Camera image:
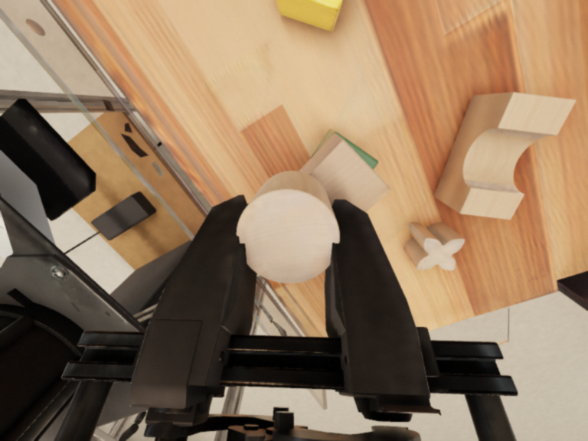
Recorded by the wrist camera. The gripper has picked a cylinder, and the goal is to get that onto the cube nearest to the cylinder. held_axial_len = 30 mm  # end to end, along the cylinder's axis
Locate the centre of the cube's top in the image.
(342,190)
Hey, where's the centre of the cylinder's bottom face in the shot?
(292,207)
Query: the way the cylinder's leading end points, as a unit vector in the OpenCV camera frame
[0.04, -0.35, 0.94]
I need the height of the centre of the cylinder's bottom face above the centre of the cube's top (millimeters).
11.8
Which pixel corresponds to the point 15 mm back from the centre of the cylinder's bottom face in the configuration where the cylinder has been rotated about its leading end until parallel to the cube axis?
(290,224)
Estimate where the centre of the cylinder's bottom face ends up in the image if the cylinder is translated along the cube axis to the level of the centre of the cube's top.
(293,197)
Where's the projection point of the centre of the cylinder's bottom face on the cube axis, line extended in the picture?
(346,200)
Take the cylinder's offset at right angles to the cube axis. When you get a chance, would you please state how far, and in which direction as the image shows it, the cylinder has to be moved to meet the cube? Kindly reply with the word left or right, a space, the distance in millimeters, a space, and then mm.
right 20.8 mm
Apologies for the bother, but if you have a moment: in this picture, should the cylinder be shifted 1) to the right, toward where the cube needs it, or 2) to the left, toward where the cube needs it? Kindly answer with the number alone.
1
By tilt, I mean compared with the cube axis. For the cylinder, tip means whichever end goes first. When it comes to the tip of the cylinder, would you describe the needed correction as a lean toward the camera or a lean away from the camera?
Toward
